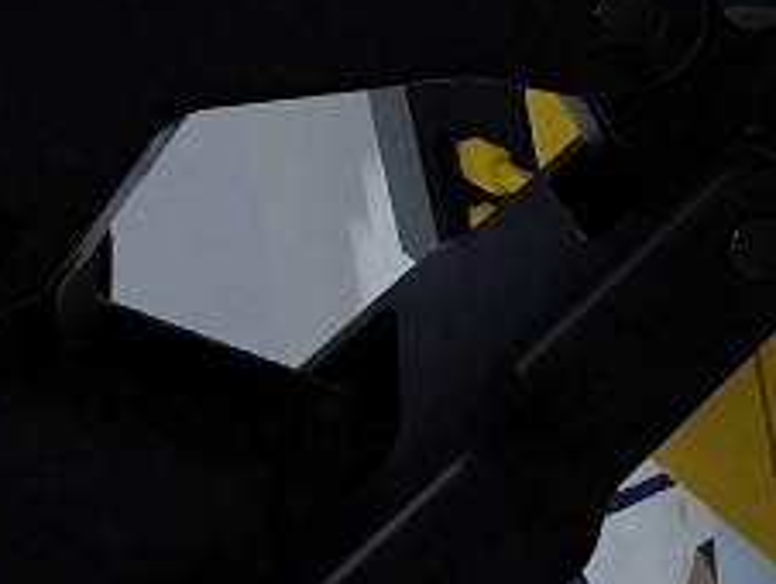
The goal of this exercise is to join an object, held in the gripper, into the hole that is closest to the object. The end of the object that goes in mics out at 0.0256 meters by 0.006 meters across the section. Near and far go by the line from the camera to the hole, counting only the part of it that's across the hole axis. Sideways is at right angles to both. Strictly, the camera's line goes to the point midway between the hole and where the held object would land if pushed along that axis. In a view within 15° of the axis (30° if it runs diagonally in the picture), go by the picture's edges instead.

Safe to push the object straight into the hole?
Not yet. Move the object 3.0 mm away from the viewer. Then slide it straight in.
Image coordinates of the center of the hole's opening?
[457, 183]
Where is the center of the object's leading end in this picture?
[465, 185]
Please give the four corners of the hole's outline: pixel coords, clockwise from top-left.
[432, 135], [459, 127], [481, 229], [454, 239]
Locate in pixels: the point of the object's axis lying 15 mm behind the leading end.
[490, 198]
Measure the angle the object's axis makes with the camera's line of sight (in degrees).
25°
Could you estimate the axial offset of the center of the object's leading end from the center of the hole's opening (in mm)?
12.2 mm
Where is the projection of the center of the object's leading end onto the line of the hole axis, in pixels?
[475, 191]
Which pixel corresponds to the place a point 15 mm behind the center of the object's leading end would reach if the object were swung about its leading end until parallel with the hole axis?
[489, 196]
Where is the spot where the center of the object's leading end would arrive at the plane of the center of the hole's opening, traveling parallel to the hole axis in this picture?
[447, 176]
